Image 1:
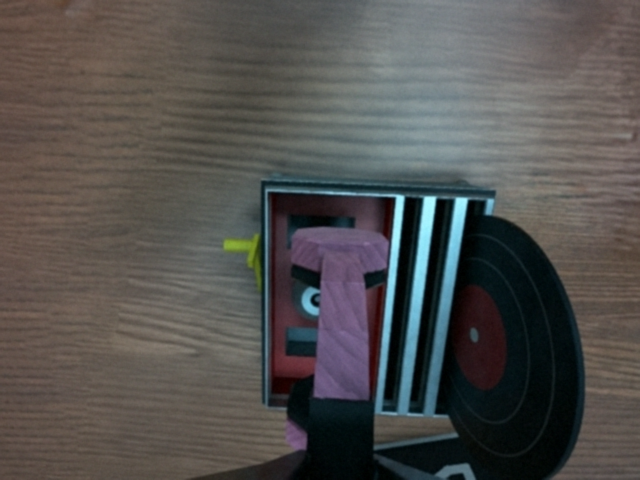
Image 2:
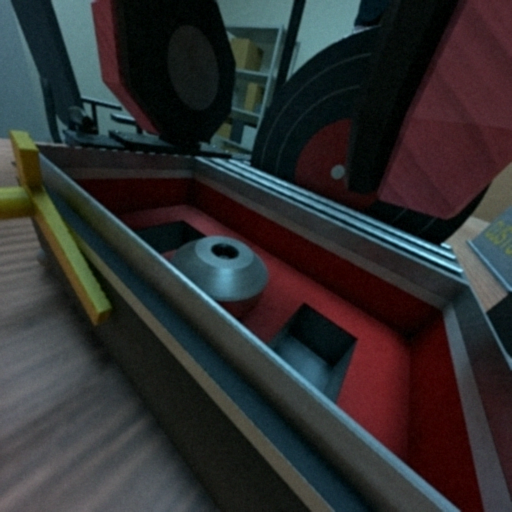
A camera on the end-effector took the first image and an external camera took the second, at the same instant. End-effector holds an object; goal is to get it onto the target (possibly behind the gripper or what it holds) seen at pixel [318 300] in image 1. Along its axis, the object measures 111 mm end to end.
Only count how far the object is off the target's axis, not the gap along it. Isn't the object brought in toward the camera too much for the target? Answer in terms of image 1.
Yes

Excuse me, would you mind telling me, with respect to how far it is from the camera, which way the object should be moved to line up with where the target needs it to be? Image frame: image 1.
Farther from the camera

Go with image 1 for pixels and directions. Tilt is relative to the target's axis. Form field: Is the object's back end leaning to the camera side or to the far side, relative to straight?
The back end leans 5° to the camera side.

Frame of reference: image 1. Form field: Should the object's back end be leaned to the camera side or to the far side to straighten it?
The back end should be leaned 5° to the far side.

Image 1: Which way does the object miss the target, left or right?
right

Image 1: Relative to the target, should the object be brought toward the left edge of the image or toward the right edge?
It should be brought toward the left edge.
